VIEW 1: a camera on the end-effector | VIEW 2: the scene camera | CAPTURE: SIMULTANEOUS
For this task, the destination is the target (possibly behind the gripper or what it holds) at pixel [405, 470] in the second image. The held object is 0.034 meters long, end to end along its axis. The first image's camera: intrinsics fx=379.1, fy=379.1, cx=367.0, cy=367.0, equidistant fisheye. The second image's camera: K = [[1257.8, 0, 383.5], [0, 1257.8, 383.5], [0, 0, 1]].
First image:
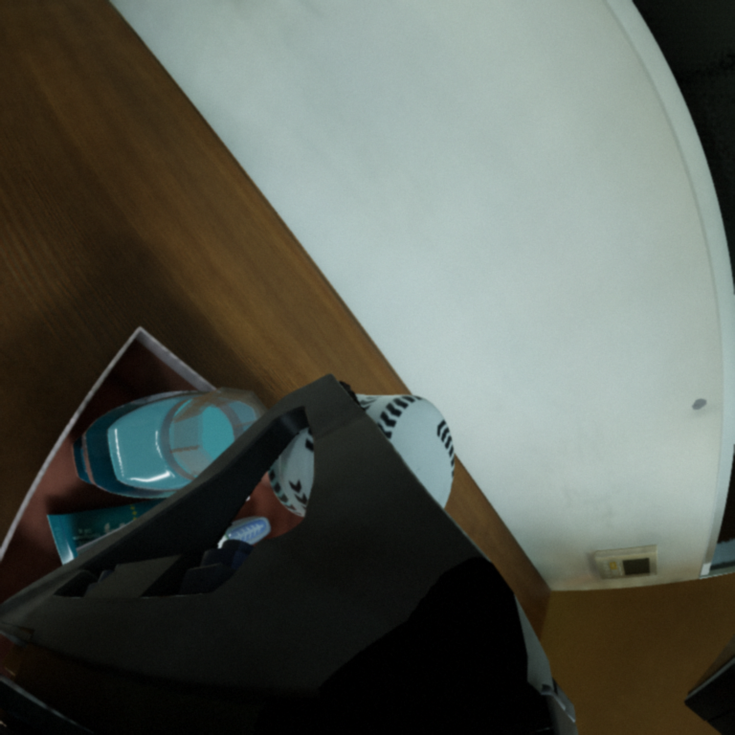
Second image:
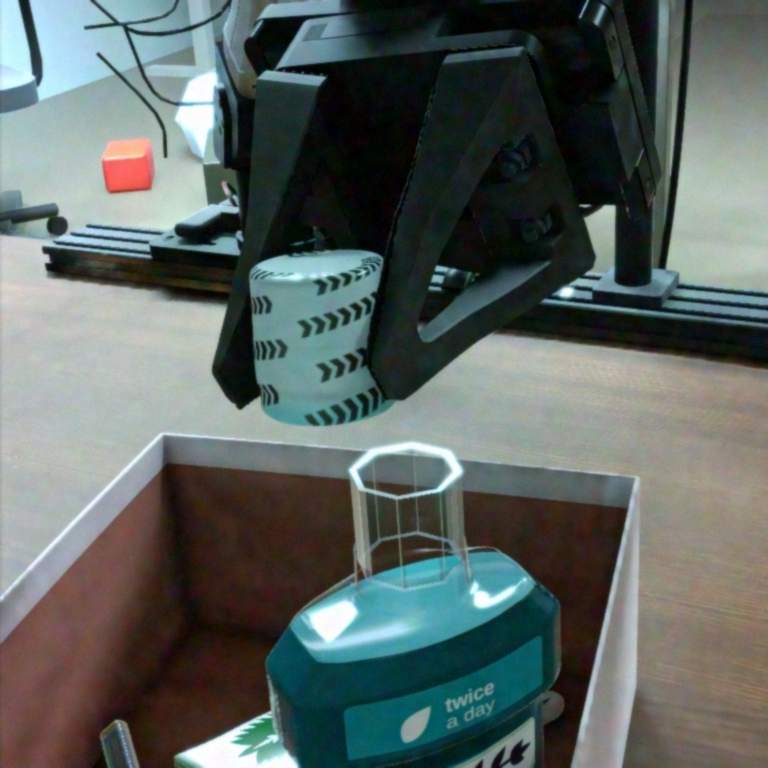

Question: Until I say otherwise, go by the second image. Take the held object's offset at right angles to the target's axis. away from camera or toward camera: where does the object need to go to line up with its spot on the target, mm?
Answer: toward camera, 5 mm

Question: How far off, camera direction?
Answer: 5 mm too far from the camera.

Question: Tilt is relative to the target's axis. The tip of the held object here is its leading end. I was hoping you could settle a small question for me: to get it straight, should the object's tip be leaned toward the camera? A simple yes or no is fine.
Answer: No

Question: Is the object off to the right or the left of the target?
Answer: It's off to the left.
